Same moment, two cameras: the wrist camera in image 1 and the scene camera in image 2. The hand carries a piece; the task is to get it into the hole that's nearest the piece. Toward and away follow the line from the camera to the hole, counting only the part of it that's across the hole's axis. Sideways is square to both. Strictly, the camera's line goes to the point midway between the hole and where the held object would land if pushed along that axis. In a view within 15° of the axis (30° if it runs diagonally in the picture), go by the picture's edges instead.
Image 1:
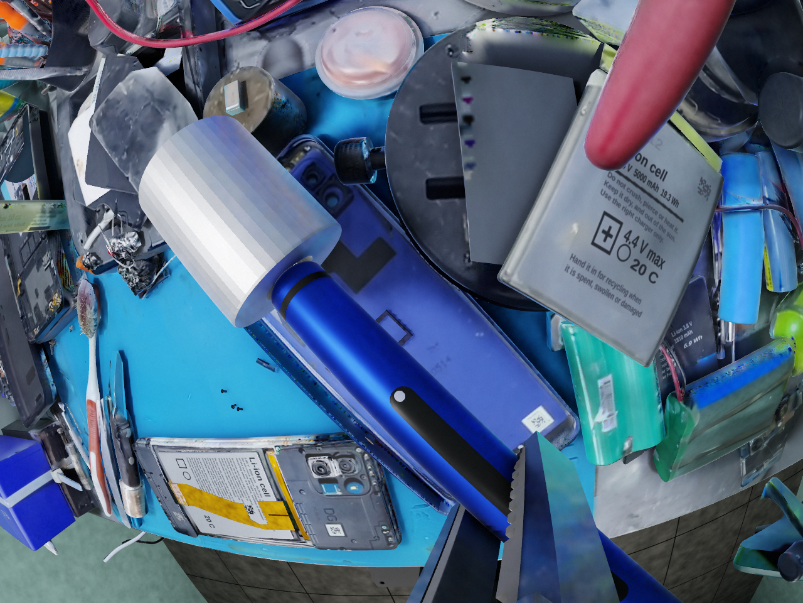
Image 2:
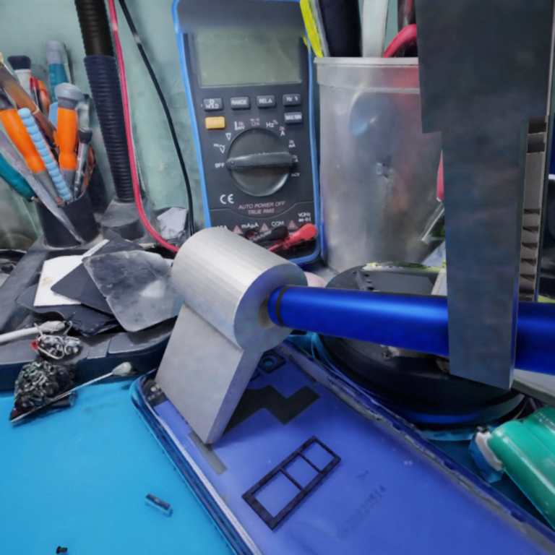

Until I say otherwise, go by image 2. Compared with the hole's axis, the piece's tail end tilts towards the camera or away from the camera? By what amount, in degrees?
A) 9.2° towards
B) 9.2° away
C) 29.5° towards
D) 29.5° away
A

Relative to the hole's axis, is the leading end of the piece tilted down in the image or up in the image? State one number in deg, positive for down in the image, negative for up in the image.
+18.1

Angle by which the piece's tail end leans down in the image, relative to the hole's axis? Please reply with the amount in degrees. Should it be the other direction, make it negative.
-18.1
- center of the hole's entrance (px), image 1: (289, 278)
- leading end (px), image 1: (293, 282)
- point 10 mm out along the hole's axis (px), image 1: (314, 304)
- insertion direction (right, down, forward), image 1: [-0.70, -0.72, -0.03]
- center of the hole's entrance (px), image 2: (273, 309)
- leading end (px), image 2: (279, 305)
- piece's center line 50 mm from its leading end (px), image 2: (400, 320)
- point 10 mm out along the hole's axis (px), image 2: (291, 321)
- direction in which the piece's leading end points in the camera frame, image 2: [-0.71, -0.04, 0.70]
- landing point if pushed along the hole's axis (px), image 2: (275, 302)
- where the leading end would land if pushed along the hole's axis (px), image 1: (287, 276)

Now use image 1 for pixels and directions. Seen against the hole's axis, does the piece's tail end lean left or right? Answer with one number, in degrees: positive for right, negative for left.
-0.5

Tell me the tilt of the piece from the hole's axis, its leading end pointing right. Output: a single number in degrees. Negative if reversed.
+0.5
